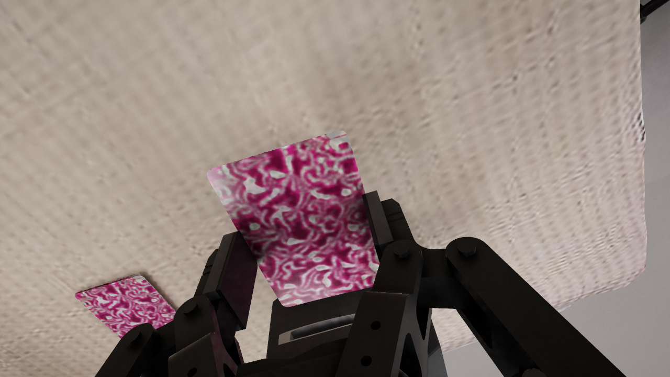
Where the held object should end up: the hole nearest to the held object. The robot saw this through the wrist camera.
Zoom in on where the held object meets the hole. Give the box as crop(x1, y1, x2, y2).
crop(230, 60, 530, 360)
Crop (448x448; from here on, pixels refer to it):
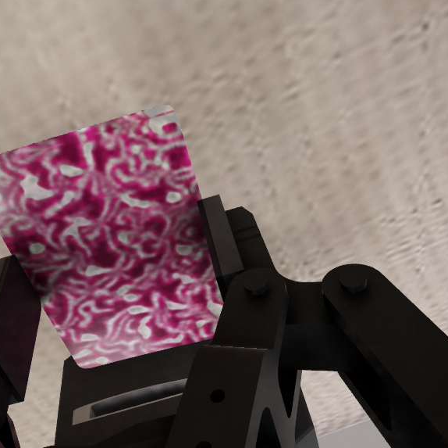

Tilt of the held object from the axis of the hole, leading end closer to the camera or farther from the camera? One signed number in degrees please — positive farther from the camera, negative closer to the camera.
0

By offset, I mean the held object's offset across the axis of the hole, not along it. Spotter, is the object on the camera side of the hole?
Yes

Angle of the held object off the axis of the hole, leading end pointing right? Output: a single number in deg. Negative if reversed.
-1

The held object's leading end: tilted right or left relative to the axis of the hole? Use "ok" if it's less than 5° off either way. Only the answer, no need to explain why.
ok

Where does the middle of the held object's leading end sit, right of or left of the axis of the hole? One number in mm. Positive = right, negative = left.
2.1

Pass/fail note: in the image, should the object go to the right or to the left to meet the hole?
To the left
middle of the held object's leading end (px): (160, 350)
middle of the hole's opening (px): (171, 388)
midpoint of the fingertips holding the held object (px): (115, 257)
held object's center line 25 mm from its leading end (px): (138, 301)
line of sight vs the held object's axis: 42°
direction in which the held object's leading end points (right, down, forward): [0.29, 0.80, 0.53]
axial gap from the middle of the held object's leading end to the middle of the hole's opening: 21.9 mm
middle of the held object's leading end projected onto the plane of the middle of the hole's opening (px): (177, 388)
